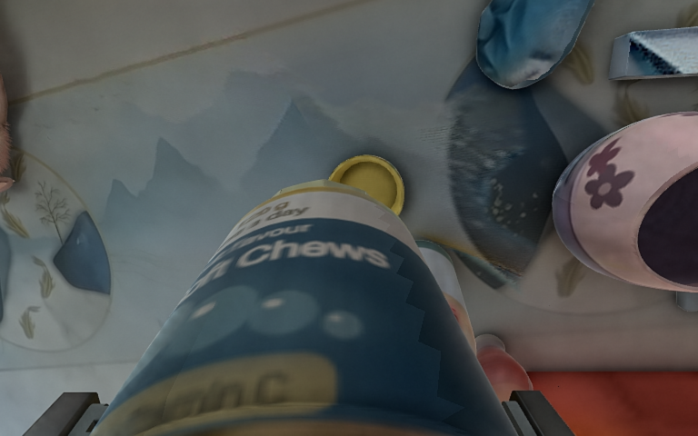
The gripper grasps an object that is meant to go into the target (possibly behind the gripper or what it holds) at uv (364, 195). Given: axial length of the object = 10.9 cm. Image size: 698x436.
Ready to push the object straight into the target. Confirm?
Not yet. Tilt the object's back end 13° left and 6° up in the image, pivoting on its leading end. Shift the object 4 mm left and 9 mm down in the image. Then guide it straight in.
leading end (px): (322, 250)
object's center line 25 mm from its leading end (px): (320, 289)
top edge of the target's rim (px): (364, 158)
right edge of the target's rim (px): (401, 197)
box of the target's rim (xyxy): [328, 159, 400, 230]
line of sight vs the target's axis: 14°
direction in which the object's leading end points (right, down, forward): [-0.06, -0.37, 0.93]
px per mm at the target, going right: 1.3
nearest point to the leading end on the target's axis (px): (313, 272)
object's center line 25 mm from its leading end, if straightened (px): (301, 280)
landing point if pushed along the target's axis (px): (369, 184)
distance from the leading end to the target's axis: 10 mm
